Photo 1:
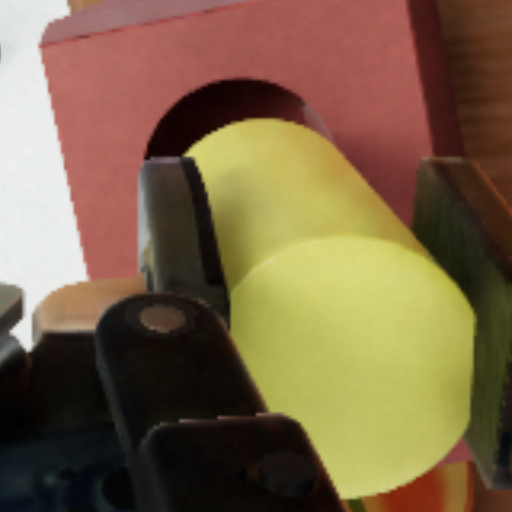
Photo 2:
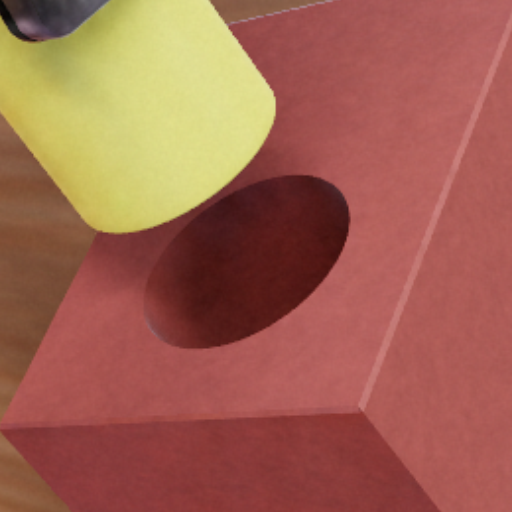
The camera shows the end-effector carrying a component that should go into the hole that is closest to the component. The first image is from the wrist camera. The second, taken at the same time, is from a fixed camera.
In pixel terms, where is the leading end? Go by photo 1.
[261, 216]

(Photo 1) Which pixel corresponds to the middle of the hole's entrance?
[240, 174]

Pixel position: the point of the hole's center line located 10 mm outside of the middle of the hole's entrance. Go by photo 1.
[246, 187]

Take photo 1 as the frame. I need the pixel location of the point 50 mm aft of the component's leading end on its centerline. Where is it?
[326, 338]

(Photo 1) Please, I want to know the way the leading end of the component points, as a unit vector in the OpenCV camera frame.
[0.05, -0.18, 0.98]

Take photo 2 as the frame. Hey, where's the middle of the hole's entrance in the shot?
[243, 259]

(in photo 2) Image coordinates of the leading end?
[176, 154]

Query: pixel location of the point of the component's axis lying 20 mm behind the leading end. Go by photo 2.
[93, 42]

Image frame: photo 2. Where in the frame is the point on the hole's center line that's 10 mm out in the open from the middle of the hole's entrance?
[204, 209]

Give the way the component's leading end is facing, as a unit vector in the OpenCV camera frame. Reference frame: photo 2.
[0.60, 0.72, 0.35]

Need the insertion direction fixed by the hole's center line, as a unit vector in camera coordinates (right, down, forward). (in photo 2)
[0.61, 0.69, 0.39]

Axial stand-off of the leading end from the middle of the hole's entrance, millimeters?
17.6 mm

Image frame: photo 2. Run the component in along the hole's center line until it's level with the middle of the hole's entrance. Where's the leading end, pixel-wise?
[245, 244]

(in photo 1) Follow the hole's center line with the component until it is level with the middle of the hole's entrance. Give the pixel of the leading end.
[249, 190]

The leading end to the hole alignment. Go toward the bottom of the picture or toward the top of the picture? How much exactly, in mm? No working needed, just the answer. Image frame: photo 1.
up, 2.7 mm

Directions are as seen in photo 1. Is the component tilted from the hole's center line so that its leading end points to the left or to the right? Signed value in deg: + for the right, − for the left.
-1.9

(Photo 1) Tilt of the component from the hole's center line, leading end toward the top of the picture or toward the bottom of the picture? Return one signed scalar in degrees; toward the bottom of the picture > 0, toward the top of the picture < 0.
-2.7

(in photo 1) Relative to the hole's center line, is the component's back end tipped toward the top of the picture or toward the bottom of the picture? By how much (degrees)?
down, 2.7 deg
